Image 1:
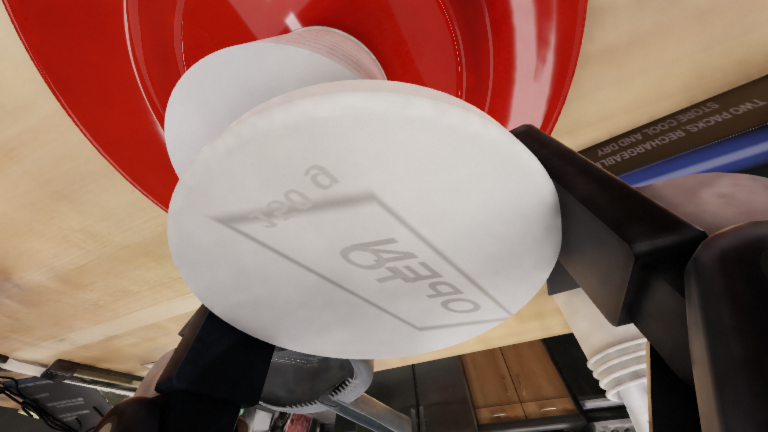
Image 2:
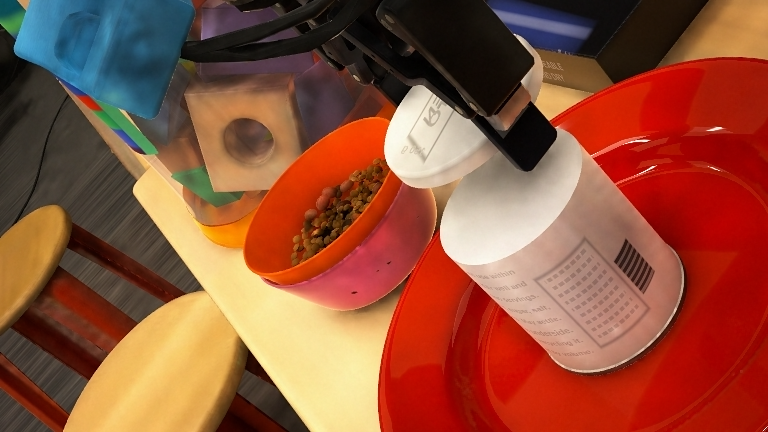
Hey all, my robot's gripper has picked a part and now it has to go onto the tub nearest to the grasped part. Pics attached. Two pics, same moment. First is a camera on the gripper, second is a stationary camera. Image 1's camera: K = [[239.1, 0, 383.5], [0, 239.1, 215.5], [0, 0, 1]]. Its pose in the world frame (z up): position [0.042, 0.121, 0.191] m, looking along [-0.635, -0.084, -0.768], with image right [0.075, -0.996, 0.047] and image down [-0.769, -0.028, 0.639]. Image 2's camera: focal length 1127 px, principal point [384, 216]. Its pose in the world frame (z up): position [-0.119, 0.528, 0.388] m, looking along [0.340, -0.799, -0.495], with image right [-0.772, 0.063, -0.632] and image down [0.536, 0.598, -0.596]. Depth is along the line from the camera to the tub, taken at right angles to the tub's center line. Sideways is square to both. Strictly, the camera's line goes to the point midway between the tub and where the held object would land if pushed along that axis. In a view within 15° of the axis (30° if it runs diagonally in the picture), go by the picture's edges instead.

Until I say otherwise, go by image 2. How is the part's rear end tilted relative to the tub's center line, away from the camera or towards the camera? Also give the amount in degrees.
Towards, 1°

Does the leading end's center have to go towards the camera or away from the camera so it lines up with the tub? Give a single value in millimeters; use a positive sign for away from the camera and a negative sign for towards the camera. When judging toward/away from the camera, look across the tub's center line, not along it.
-22.4

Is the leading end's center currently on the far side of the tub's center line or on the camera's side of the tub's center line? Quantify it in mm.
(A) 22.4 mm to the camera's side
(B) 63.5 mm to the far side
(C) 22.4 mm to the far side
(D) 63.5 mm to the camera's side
C
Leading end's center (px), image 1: [371, 259]
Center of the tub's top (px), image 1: [297, 180]
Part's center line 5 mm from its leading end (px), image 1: [371, 275]
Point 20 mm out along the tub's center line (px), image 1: [279, 221]
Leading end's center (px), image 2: [466, 114]
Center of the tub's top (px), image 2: [508, 193]
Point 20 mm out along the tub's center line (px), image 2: [480, 164]
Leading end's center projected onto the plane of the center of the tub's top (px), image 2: [506, 157]
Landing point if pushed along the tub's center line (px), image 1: [371, 192]
